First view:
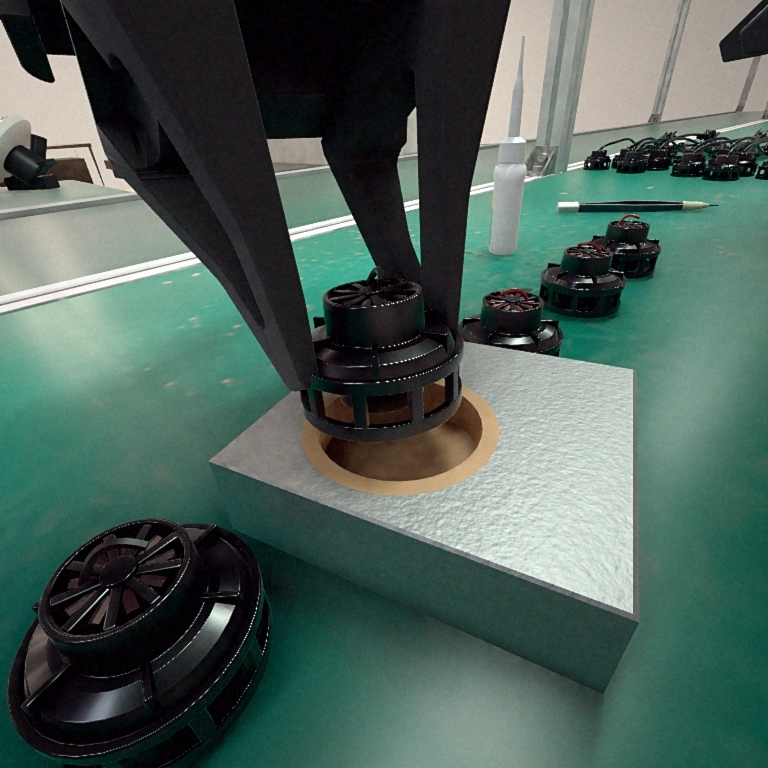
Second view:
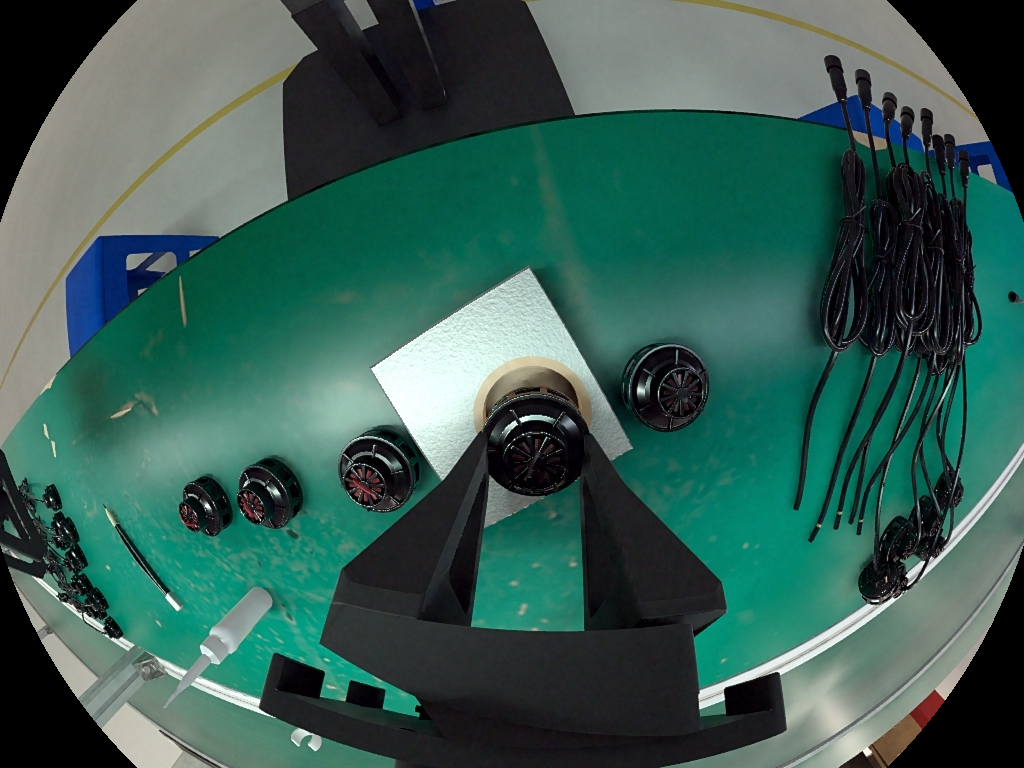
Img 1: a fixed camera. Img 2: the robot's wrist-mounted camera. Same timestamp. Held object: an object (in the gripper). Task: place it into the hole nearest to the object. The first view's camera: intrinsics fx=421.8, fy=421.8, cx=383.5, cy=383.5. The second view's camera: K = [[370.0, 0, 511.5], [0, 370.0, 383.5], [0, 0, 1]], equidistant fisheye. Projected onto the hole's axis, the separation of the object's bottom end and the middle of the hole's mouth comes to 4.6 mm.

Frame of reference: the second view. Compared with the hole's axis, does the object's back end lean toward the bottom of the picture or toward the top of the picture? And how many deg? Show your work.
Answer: Leading end at x=534, y=434
30 mm back along its center line: x=536, y=468
If it were straight, that would be at x=537, y=461
The difference has a component of 6.8 px toward the bottom of the picture
At about 3.04 px/mm, that's 6.8 / 3.04 = 2.2 mm
Its back end leans asin(2.2 / 30) = 4° that way, so its leading end points toward the top of the picture
Answer: 4° down
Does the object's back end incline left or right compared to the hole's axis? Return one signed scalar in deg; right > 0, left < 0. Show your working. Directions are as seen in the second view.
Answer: Leading end at x=534, y=434
30 mm back along its center line: x=536, y=468
If it were straight, that would be at x=537, y=461
The difference has a component of 1.1 px left
At about 3.28 px/mm, that's 1.1 / 3.28 = 0.3 mm
Its back end leans asin(0.3 / 30) = 1° that way, so its leading end points right
Answer: -1
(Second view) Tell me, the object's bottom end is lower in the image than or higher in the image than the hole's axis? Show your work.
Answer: Leading end at x=534, y=434, hole at x=532, y=415
Gap along the axis ≈ 4.6 mm
Pushed straight in, it lands at x=534, y=430
Its miss has a component of 15.0 px toward the bottom of the picture
Scale that way ≈ 2.46 px/mm
Offset = 15.0 / 2.46 = 6.1 mm
Answer: Lower
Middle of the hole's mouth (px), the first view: x=399, y=421
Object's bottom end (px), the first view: x=381, y=395
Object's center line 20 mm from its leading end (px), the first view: x=374, y=317
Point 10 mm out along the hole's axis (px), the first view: x=397, y=386
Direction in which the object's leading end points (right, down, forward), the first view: [0.08, 0.88, 0.47]
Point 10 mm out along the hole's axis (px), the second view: x=533, y=422
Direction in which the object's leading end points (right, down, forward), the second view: [0.05, -0.22, 0.97]
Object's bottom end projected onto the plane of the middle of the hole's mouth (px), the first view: x=382, y=411
